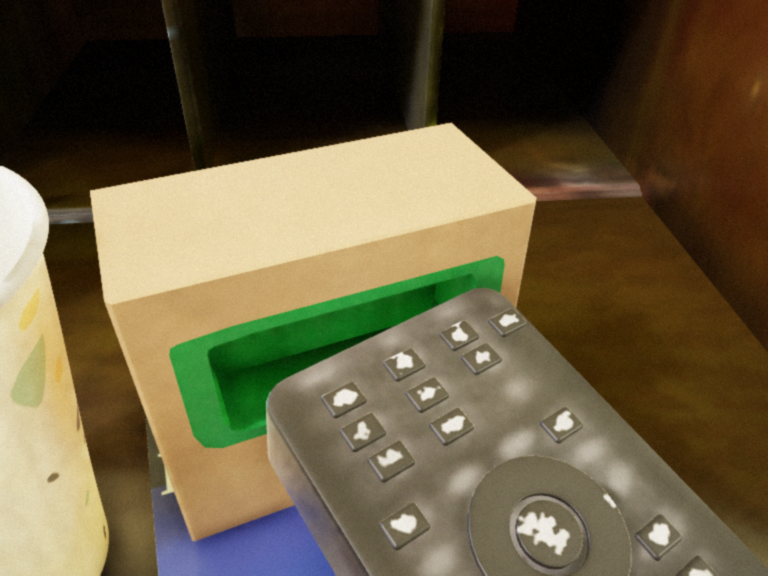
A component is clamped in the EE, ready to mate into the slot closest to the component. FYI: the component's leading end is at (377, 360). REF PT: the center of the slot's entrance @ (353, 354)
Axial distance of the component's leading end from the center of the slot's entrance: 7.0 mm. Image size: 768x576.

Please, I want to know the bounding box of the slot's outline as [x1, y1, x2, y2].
[205, 271, 478, 437]

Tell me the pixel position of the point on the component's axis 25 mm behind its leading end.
(448, 454)

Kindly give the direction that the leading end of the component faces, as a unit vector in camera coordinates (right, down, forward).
[-0.56, -0.67, 0.49]

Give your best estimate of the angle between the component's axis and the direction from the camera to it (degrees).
65°

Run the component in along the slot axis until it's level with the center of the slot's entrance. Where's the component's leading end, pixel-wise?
(365, 339)

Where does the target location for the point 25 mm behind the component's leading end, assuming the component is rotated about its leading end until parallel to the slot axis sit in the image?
(428, 451)

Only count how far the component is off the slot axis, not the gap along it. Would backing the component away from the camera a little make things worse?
No

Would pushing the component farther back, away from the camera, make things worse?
No

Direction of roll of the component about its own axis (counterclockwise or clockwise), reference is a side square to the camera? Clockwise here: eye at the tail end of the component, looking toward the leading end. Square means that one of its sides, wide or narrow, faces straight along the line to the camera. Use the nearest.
clockwise

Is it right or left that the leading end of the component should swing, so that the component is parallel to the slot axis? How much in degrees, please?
right, 7°

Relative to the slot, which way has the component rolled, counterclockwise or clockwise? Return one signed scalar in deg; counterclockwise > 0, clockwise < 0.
-1

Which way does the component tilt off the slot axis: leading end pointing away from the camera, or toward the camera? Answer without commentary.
toward

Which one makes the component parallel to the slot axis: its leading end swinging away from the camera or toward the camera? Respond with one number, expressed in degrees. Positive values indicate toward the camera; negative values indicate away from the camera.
-15
